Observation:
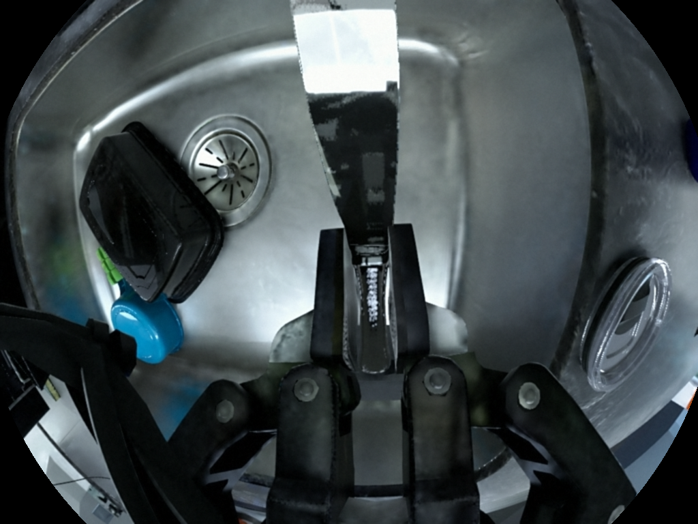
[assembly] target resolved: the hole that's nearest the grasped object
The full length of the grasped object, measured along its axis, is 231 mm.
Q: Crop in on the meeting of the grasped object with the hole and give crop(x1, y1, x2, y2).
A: crop(330, 310, 430, 410)
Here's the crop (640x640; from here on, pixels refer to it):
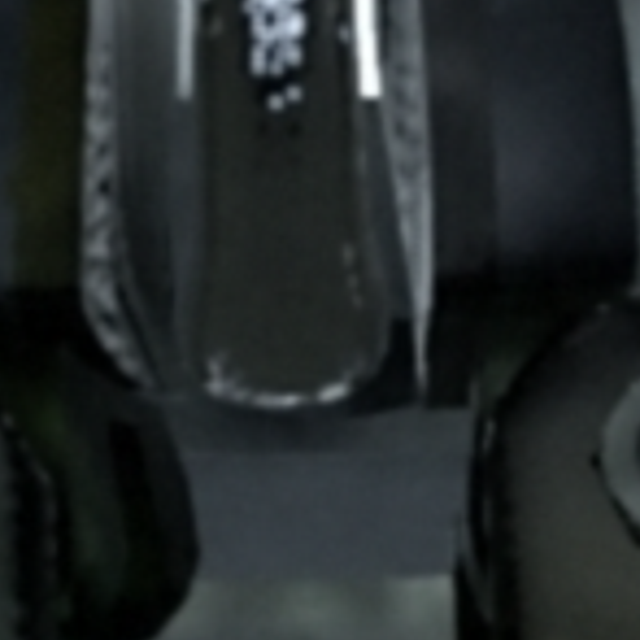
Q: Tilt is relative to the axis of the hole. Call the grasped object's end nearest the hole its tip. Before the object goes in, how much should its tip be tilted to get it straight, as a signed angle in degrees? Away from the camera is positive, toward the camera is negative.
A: -2°
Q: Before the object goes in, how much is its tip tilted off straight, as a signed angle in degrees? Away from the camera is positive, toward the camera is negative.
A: +2°
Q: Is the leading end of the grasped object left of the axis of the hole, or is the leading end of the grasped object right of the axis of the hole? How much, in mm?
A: 5 mm left
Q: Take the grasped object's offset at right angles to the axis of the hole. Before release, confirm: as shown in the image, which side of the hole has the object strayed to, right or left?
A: Left
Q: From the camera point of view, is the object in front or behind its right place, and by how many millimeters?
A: In front, 4 mm
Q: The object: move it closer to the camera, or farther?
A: Farther
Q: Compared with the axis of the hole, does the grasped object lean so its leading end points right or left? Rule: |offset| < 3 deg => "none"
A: none
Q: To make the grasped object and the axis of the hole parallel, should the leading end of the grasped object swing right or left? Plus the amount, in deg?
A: 1 deg left
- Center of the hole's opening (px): [334, 363]
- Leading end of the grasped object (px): [283, 374]
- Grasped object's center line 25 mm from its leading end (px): [282, 291]
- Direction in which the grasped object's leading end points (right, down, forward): [0.09, 0.67, 0.74]
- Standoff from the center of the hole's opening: 7 mm
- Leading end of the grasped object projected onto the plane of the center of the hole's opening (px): [282, 396]
